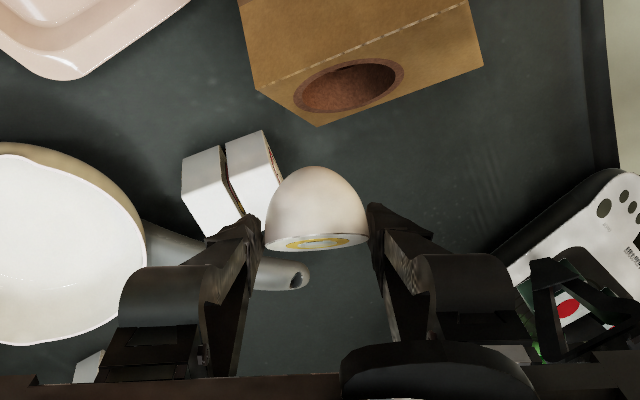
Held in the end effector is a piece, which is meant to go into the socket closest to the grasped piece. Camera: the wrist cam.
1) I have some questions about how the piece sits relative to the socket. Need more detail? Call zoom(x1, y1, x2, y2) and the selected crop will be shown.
zoom(120, 0, 490, 370)
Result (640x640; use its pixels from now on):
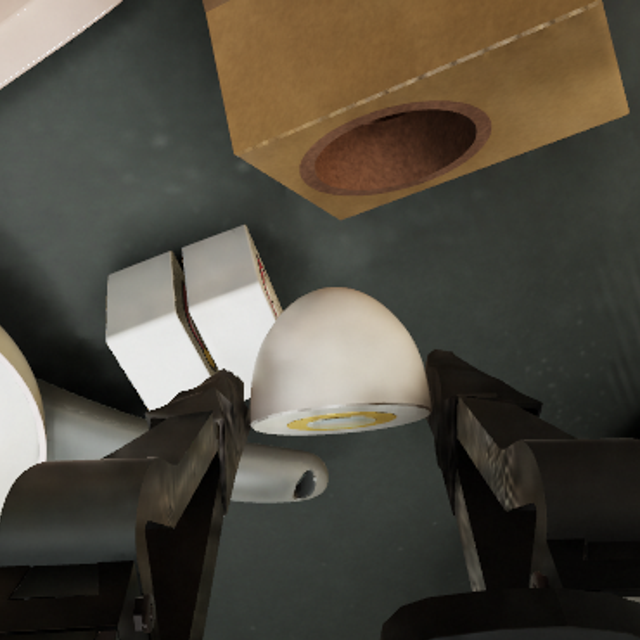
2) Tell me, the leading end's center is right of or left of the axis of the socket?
left
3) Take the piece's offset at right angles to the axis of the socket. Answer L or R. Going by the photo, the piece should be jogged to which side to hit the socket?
R
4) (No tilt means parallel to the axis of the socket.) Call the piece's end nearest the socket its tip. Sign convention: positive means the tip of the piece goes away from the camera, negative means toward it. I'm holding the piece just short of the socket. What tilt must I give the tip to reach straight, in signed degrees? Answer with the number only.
-2
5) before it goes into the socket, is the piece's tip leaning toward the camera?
no
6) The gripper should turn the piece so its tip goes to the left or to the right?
So the tip goes to the left.
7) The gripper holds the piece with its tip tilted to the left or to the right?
The tip is tilted to the right.
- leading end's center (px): (331, 290)
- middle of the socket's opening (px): (395, 153)
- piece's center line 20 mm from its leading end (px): (338, 377)
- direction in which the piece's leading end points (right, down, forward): [-0.08, -0.97, 0.23]
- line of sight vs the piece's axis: 73°
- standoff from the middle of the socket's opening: 29 mm
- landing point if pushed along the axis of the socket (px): (305, 171)
